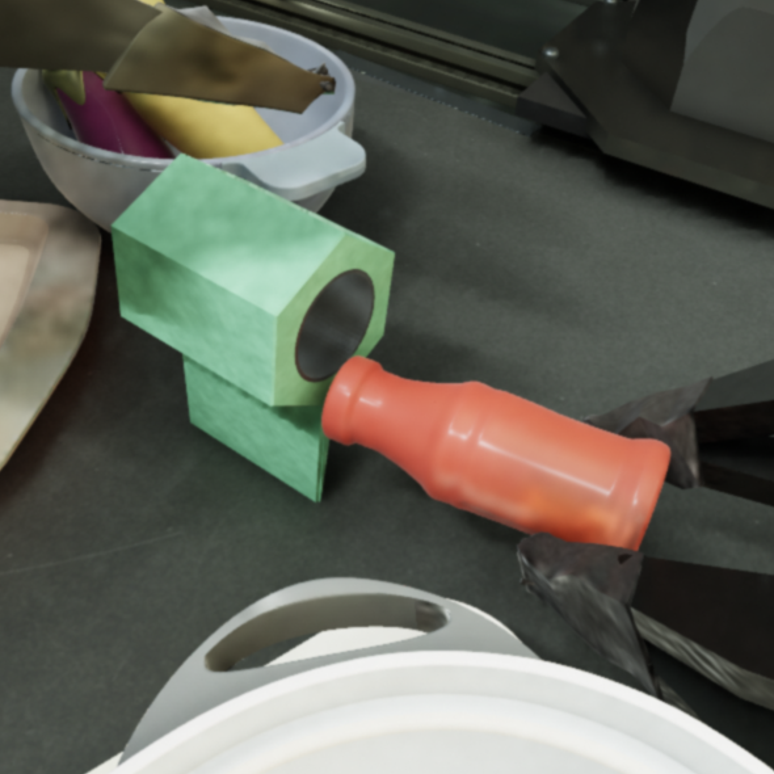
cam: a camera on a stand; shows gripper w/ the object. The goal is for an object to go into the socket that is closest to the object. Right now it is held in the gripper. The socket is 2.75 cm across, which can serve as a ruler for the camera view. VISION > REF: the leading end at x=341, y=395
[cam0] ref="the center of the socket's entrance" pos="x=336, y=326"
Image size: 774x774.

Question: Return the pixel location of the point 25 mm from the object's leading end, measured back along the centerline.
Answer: x=436, y=432
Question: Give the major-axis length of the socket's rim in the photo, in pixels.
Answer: 114
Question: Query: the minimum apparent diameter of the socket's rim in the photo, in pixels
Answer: 58
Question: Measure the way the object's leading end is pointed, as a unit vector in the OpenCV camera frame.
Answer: [-0.92, -0.35, 0.20]
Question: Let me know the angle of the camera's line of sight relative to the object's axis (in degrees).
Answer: 70
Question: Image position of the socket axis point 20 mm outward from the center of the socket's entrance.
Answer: x=403, y=363
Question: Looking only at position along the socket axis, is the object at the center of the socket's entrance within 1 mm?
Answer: no
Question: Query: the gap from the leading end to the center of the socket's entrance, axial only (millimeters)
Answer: 8.8
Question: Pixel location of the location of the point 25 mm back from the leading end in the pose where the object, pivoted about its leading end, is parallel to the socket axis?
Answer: x=426, y=444
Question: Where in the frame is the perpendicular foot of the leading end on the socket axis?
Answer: x=365, y=342
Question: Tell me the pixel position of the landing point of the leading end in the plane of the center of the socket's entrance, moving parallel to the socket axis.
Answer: x=313, y=379
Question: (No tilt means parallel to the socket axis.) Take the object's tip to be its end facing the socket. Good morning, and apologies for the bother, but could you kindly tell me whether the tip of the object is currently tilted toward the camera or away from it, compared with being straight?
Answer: Toward
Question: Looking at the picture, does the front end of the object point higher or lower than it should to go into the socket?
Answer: lower
